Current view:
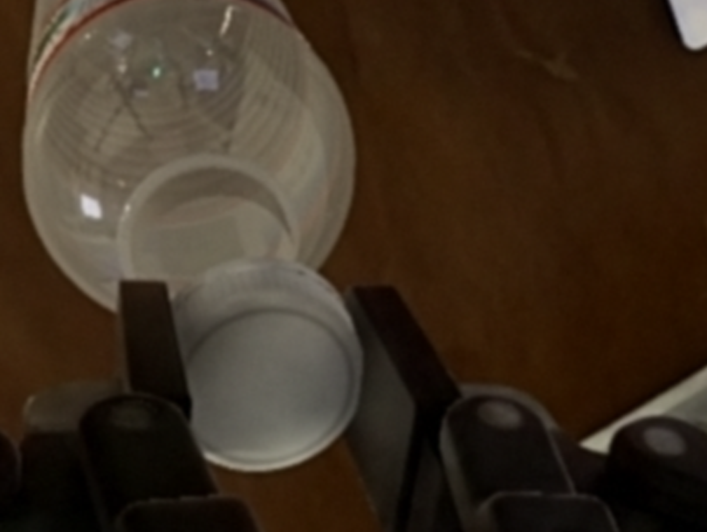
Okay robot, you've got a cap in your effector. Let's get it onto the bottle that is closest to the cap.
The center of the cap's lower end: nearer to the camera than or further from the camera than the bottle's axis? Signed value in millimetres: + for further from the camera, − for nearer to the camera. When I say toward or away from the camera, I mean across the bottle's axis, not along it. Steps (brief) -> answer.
Leading end at [253, 348], bottle at [216, 270]
Gap along the axis ≈ 16.6 mm
Pushed straight on, it lands at [239, 296]
Its miss has a component of 31.5 px further from the camera
Scale that way ≈ 5.81 px/mm
Offset = 31.5 / 5.81 = 5.4 mm
=> 5.4

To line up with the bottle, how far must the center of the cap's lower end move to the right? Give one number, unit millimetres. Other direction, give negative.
-2.3
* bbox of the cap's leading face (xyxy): [153, 255, 352, 434]
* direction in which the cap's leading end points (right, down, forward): [-0.03, -0.45, 0.89]
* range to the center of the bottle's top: 18.4 cm
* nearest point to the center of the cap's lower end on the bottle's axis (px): [229, 320]
